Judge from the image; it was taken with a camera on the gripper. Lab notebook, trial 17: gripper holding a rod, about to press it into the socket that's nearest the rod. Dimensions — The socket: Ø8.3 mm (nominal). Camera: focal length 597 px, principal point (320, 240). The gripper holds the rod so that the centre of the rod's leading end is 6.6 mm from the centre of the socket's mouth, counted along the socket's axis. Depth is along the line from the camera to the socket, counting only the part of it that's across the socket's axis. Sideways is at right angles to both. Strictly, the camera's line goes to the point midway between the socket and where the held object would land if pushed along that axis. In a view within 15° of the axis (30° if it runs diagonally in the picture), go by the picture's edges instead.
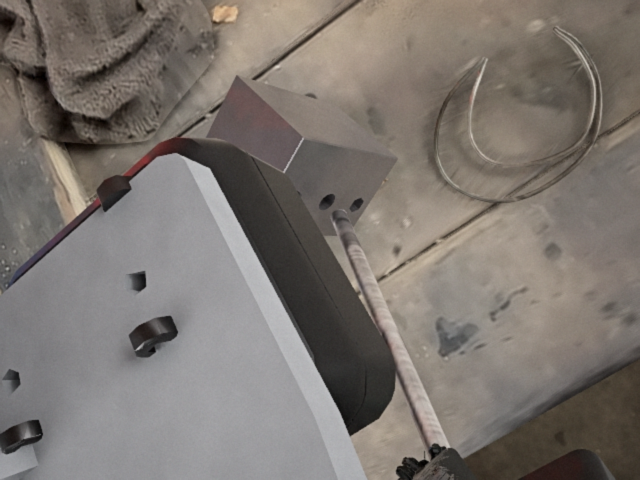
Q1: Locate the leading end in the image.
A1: (338, 215)
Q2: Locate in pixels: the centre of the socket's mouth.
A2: (327, 202)
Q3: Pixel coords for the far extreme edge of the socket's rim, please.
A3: (330, 205)
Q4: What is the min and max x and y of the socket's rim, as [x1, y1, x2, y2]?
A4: [319, 193, 335, 210]
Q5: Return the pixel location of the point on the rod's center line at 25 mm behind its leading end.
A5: (356, 258)
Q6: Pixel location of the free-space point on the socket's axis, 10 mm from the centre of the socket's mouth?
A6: (342, 217)
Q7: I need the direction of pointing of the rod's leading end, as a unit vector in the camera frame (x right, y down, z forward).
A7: [-0.25, -0.66, 0.70]
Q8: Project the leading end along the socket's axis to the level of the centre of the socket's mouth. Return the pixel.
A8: (328, 205)
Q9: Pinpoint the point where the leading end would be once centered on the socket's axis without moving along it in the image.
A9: (337, 212)
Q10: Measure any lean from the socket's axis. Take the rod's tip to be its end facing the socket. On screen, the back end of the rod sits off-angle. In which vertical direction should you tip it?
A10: Up
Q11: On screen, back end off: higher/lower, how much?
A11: Lower, 15°
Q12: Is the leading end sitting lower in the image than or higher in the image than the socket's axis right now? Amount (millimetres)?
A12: 1 mm lower
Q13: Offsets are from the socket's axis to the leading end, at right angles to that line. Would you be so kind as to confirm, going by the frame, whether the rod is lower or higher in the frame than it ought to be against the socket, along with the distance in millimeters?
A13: Lower, 1 mm
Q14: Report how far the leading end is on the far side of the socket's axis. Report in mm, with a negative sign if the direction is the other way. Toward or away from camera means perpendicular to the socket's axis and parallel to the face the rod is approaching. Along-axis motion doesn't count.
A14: 3
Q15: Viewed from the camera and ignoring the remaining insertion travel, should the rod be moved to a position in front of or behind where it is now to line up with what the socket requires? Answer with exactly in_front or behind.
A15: in_front
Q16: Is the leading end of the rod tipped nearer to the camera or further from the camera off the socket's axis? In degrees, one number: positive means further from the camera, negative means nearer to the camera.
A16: 18
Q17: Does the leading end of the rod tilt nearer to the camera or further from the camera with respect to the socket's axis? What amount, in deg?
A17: 18° further
